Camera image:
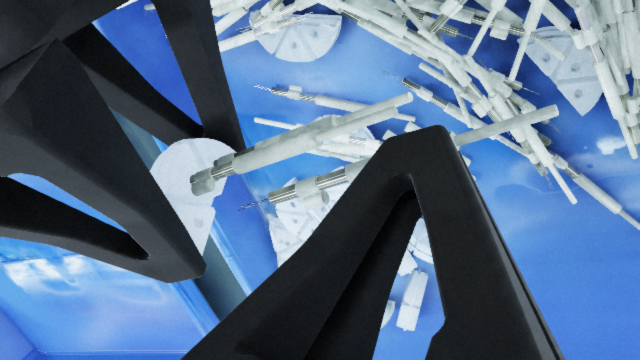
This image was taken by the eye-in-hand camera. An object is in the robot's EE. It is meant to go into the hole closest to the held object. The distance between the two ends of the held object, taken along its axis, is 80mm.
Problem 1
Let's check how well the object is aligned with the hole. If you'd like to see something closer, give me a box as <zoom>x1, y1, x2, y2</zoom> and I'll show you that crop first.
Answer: <zoom>180, 70, 380, 270</zoom>
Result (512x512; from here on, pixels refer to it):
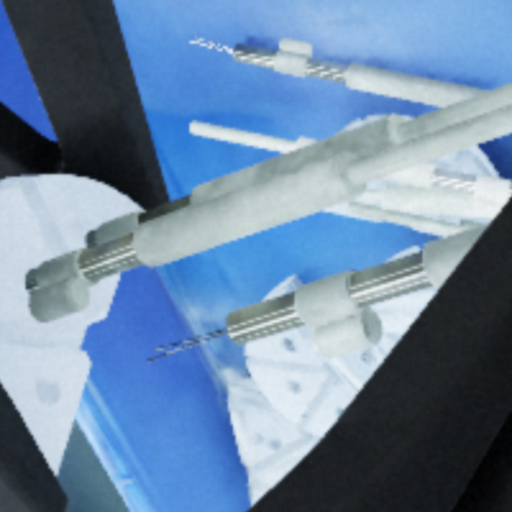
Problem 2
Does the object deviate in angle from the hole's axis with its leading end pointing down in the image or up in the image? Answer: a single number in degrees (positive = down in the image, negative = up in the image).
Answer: +1
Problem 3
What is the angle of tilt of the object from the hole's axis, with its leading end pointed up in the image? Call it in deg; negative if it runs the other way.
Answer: -1
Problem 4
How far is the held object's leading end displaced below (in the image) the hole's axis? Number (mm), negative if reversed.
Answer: -0.3
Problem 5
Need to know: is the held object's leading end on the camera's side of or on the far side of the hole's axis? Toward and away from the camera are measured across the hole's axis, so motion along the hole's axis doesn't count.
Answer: Camera's side
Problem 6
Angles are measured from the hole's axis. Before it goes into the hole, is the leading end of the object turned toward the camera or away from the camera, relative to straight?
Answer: toward
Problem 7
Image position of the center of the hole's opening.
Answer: (46, 389)
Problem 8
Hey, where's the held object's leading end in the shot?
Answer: (150, 355)
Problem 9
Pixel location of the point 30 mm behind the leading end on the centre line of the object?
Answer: (406, 276)
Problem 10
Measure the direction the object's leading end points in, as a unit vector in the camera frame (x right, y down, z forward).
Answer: [-0.84, 0.26, 0.47]
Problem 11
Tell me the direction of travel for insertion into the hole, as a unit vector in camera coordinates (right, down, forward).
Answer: [-0.81, 0.24, 0.53]
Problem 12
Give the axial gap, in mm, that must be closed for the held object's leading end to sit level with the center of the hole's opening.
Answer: 16.3 mm
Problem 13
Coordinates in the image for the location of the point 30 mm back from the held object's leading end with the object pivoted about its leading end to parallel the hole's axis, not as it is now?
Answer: (397, 282)
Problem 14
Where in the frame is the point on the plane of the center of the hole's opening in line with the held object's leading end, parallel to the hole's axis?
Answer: (35, 389)
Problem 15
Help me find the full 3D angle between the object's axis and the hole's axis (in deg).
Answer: 4°
